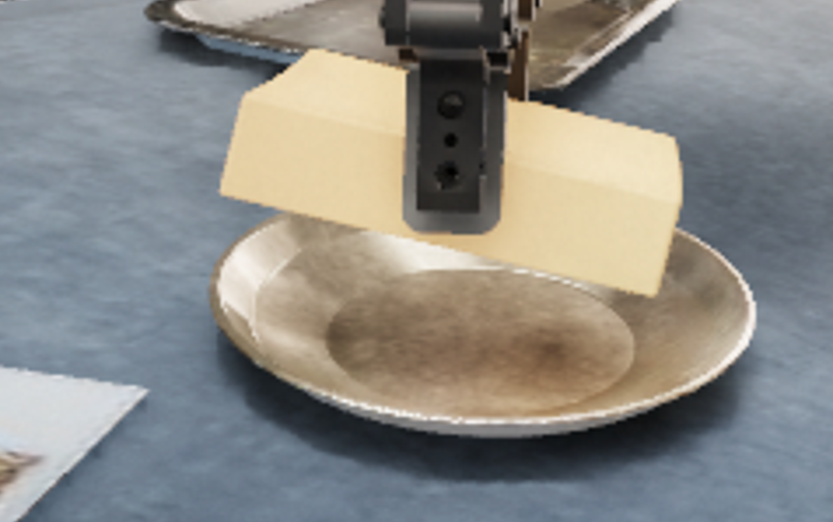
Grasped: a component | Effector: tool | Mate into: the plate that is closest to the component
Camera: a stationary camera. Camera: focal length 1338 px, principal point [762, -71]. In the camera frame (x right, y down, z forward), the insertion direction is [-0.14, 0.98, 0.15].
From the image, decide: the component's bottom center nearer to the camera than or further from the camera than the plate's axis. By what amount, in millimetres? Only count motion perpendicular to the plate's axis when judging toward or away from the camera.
6.3 mm nearer

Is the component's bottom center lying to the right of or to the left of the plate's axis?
Left

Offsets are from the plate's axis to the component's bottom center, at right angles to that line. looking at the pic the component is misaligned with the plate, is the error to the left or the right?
to the left

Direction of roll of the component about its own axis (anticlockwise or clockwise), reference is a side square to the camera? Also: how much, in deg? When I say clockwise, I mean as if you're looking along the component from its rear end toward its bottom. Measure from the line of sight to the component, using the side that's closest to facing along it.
2° clockwise

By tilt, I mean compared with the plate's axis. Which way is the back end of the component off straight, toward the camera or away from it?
Away from the camera, by 5°.

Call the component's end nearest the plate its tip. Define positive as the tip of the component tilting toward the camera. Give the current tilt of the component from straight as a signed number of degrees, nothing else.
5

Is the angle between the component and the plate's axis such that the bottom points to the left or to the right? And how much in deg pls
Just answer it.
8° left

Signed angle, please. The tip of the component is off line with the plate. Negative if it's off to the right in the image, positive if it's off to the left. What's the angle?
8°
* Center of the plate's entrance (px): [494, 280]
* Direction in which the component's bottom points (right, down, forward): [-0.26, 0.96, 0.04]
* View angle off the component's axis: 73°
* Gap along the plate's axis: 21.9 mm
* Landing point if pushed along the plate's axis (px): [451, 288]
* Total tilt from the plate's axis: 10°
